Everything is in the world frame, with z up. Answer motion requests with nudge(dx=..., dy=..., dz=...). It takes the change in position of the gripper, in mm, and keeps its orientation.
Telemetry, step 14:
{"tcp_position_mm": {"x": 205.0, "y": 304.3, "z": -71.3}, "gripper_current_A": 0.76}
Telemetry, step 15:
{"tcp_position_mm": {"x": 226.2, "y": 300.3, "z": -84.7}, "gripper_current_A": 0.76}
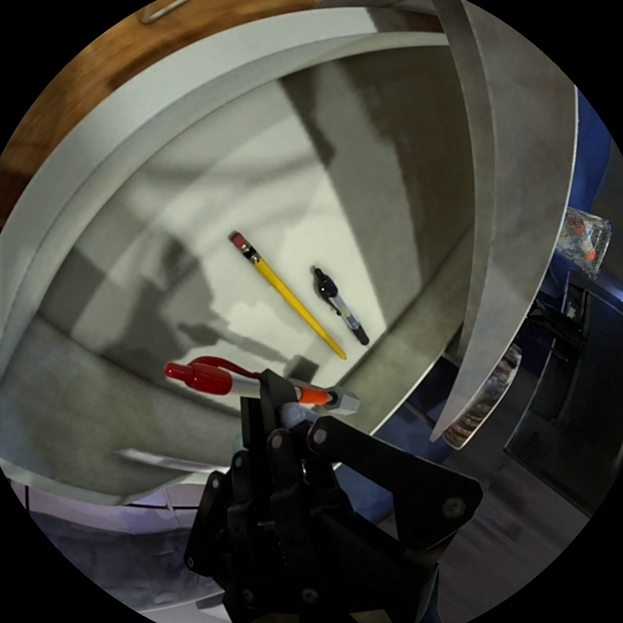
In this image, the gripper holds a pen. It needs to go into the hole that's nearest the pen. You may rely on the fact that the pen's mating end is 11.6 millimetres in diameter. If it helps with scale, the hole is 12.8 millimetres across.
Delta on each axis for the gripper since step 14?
{"x": 21.2, "y": -4.0, "z": -13.4}
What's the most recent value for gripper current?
0.76 A
